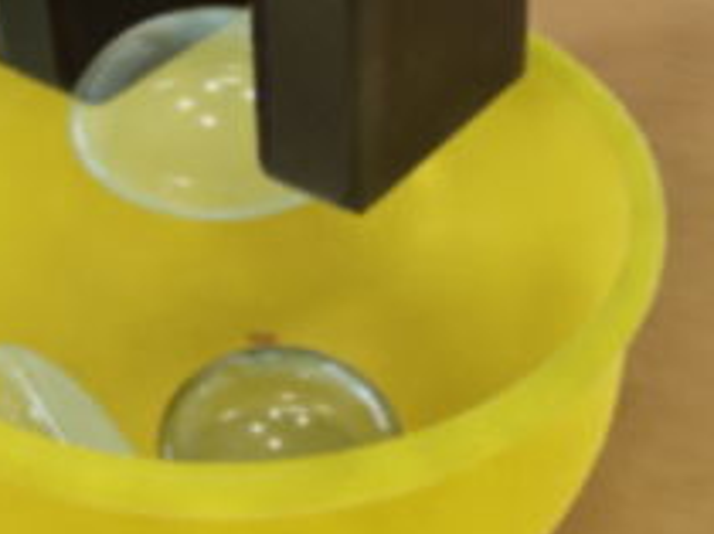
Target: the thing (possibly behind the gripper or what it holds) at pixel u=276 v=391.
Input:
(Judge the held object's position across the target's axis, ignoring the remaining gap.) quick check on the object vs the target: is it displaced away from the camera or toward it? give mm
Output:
toward the camera, 2 mm
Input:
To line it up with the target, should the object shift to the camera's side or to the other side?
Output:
the other side
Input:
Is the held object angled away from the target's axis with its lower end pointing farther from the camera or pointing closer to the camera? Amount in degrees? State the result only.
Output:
0°
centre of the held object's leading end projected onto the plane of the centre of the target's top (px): (244, 410)
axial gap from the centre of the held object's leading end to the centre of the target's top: 26 mm
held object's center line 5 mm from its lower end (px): (218, 86)
